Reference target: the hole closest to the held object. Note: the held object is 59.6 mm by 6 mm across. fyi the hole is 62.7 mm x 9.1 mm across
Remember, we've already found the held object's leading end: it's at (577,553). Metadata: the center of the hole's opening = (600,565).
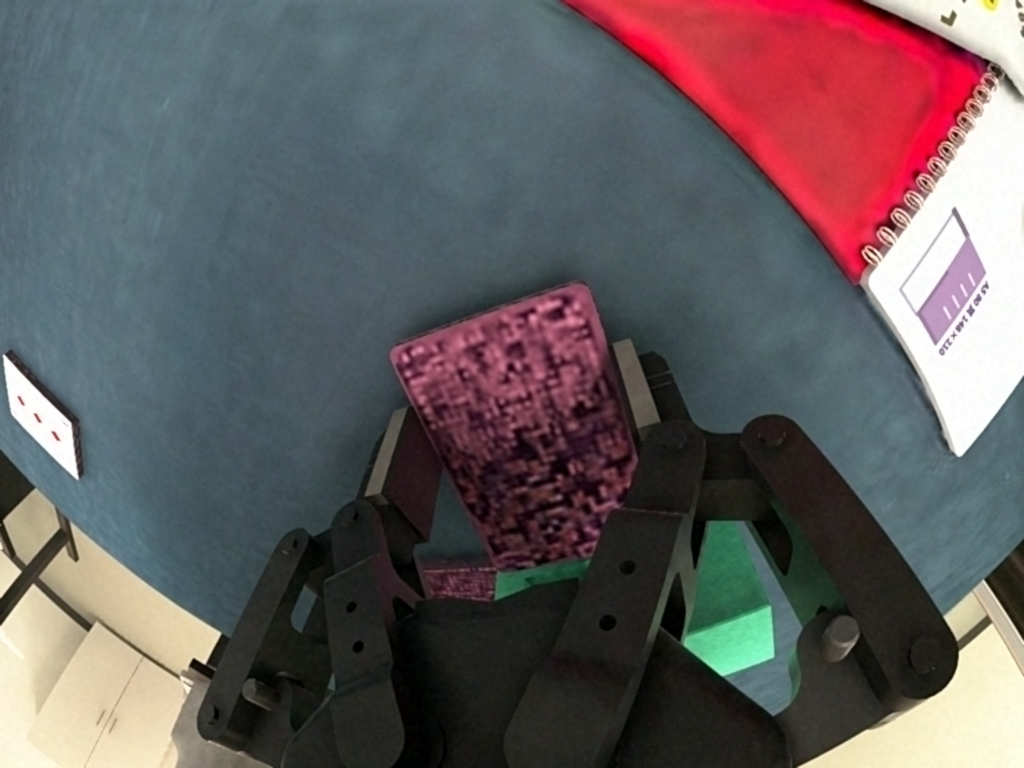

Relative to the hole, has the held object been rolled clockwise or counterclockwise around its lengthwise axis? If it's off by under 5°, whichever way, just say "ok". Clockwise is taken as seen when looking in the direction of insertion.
ok
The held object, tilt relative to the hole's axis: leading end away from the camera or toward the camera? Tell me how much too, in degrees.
3° toward
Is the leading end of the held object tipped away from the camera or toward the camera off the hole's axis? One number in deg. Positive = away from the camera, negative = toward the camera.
-3
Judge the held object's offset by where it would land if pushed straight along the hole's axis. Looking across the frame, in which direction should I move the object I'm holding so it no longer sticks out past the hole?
To the right.
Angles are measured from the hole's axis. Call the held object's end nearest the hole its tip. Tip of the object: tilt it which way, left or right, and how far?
7° to the right
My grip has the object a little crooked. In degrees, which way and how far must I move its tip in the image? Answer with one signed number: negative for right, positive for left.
-7°
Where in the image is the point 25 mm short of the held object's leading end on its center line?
(556,501)
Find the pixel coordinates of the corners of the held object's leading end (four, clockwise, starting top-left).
(502,563), (657,529), (659,540), (500,574)
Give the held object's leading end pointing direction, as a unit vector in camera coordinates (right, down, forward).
[0.35, 0.88, 0.32]
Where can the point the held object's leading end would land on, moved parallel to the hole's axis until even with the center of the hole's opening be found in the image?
(589,573)
